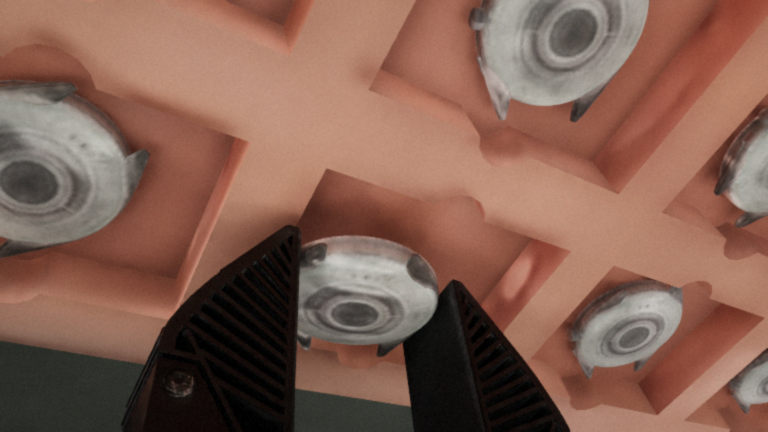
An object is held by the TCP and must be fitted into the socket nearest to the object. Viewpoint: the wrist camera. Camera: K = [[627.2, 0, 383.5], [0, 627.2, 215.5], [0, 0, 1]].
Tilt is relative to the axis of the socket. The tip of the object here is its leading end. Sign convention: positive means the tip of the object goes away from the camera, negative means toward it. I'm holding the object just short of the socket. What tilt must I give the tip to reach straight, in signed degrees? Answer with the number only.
8.5
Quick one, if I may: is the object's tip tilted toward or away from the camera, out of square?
Toward
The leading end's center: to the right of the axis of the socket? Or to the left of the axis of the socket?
Left
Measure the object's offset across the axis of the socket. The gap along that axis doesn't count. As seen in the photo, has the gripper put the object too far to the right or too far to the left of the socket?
It has put it too far to the left.
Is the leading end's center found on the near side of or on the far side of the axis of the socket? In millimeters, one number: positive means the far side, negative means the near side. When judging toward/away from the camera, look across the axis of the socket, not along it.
-18.0
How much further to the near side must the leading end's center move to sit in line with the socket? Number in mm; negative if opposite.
-18.0
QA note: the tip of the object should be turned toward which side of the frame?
Left
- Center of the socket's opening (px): (408, 290)
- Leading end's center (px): (356, 280)
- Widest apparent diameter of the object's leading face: 161 px
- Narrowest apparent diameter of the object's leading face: 90 px
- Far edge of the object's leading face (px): (373, 320)
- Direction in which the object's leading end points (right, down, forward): [0.01, -0.77, 0.64]
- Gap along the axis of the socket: 7.7 mm
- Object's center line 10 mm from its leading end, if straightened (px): (363, 308)
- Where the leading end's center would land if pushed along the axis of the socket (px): (351, 260)
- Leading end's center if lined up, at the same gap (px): (415, 309)
